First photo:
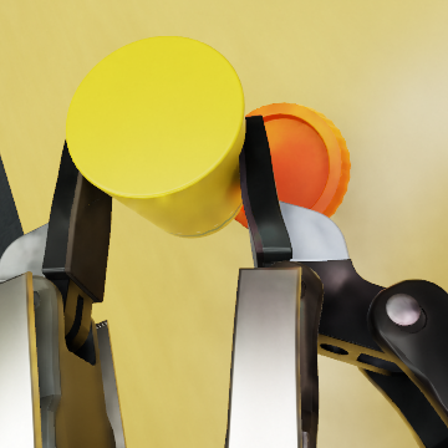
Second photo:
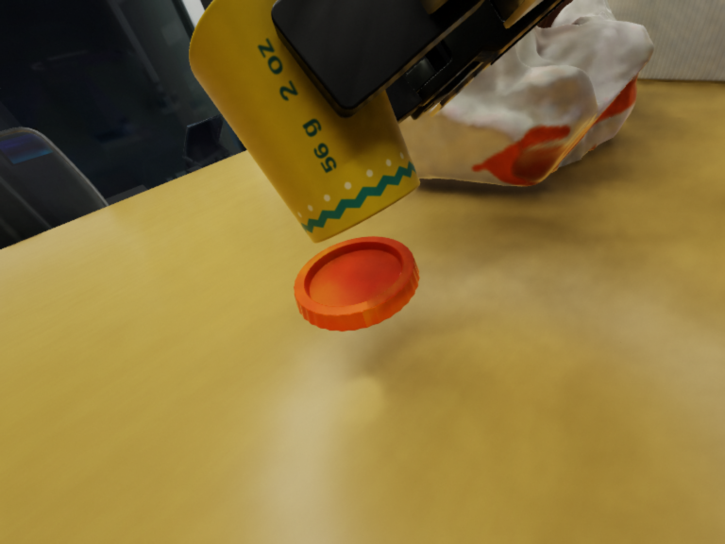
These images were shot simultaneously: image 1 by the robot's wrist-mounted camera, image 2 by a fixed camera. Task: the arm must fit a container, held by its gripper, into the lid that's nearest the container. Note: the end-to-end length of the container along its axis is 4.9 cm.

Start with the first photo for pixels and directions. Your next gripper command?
Tilt the container's tail end 19 degrees toward the bottom of the picture and 17 degrees to the far side, pivoting on its leading end. Shift the container 13.8 mm toward the top of the picture and 11.4 mm to the near side. Then slide it straight in.
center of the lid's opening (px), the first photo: (273, 167)
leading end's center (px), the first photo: (193, 186)
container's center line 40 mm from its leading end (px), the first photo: (161, 128)
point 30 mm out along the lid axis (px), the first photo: (232, 152)
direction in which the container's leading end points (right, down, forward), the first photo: [0.23, 0.39, 0.89]
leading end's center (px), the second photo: (365, 213)
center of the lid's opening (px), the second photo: (352, 269)
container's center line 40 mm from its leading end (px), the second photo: (290, 73)
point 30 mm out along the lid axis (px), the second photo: (329, 198)
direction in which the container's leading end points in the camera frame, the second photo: [0.48, 0.84, 0.24]
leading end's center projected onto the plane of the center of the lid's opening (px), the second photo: (384, 286)
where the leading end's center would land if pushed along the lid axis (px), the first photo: (235, 195)
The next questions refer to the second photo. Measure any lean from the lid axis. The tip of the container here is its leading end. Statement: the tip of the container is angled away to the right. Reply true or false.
true
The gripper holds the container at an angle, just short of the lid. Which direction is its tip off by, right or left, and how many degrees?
Right, 13 degrees
